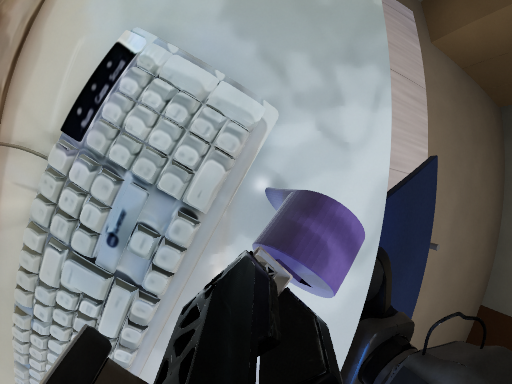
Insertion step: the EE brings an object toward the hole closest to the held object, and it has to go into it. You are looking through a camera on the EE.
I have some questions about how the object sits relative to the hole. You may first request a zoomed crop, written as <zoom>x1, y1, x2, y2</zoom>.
<zoom>180, 190, 320, 330</zoom>
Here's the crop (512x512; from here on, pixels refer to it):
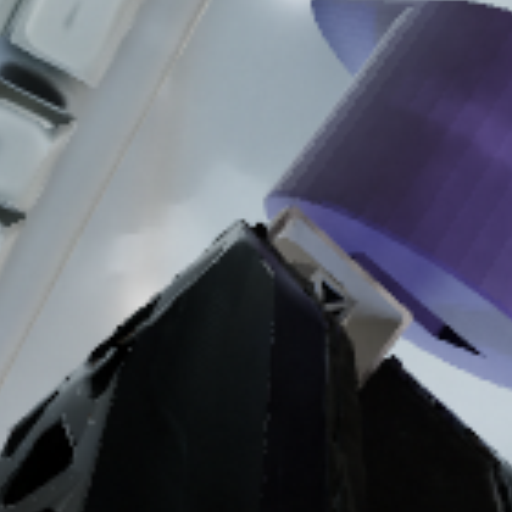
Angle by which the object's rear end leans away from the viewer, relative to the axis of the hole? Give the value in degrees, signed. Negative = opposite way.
-1
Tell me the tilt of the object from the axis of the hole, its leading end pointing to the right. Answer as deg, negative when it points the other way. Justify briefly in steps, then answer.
Leading end at (340, 259)
10 mm back along its center line: (293, 319)
If it were straight, that would be at (295, 321)
The difference has a component of 2.4 px to the left
At about 7.84 px/mm, that's 2.4 / 7.84 = 0.3 mm
Its rear end leans asin(0.3 / 10) = 2° that way, so its leading end points to the right
Answer: 2
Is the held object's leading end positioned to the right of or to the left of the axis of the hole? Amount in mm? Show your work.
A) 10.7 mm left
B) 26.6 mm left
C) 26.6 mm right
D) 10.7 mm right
Leading end at (340, 259), hole at (408, 303)
Gap along the axis ≈ 0.6 mm
Pushed straight in, it lands at (342, 255)
Its miss has a component of 81.0 px to the left
Scale that way ≈ 7.59 px/mm
Offset = 81.0 / 7.59 = 10.7 mm
Answer: A
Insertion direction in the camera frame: [0.58, -0.71, 0.40]
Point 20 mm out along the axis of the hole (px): (321, 428)
